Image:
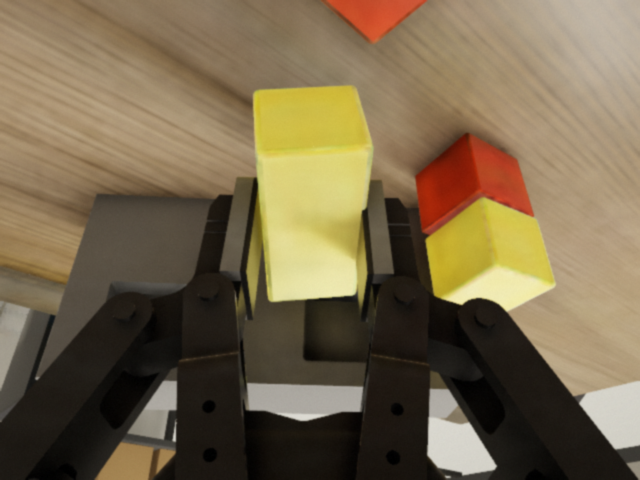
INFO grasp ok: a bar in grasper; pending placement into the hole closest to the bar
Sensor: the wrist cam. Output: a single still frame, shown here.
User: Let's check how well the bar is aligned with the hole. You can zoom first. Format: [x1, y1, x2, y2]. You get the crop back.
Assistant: [130, 60, 470, 400]
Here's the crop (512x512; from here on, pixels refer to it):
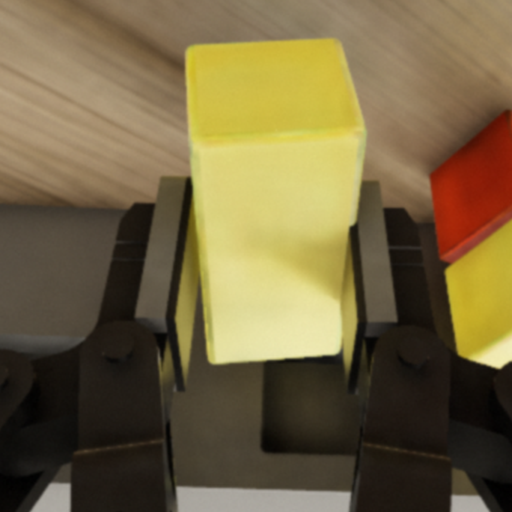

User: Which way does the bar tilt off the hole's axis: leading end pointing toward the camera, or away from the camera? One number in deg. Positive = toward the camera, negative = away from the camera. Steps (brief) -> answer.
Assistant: Leading end at (268, 311)
50 mm back along its center line: (270, 136)
If it were straight, that would be at (279, 165)
The difference has a component of 29.1 px away from the camera
At about 4.11 px/mm, that's 29.1 / 4.11 = 7.1 mm
Its tail end leans asin(7.1 / 50) = 8° that way, so its leading end points toward the camera
Answer: +8

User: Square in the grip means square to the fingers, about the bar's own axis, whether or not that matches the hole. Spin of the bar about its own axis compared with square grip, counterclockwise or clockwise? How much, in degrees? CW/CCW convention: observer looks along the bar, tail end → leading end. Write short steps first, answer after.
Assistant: Across its leading end, its midline runs from (205, 316) to (331, 306)
Square in the fingers, that would run from (205, 310) to (331, 312)
So it's rolled about 7° counterclockwise
Answer: counterclockwise, 7°

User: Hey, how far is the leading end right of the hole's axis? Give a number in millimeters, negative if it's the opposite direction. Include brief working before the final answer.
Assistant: Leading end at (268, 311), hole at (321, 398)
Gap along the axis ≈ 27.2 mm
Pushed straight in, it lands at (264, 365)
Its miss has a component of 60.8 px left
Scale that way ≈ 3.89 px/mm
Offset = 60.8 / 3.89 = 15.6 mm
Answer: -15.6

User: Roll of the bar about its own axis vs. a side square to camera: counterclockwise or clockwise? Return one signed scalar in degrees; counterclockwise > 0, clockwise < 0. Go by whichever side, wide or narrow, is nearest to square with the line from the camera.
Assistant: +6

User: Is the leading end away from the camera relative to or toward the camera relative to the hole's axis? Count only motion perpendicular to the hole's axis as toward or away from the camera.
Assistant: away

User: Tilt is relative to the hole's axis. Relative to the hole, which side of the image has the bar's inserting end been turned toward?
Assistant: Right

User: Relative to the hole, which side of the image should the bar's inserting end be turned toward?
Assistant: Left

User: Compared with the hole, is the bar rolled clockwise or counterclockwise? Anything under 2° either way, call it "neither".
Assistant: counterclockwise

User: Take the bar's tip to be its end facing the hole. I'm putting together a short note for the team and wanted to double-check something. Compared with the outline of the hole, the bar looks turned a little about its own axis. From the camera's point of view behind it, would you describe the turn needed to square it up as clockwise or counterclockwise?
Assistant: Clockwise
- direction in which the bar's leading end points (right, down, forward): [-0.02, 0.68, 0.73]
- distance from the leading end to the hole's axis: 17.0 mm
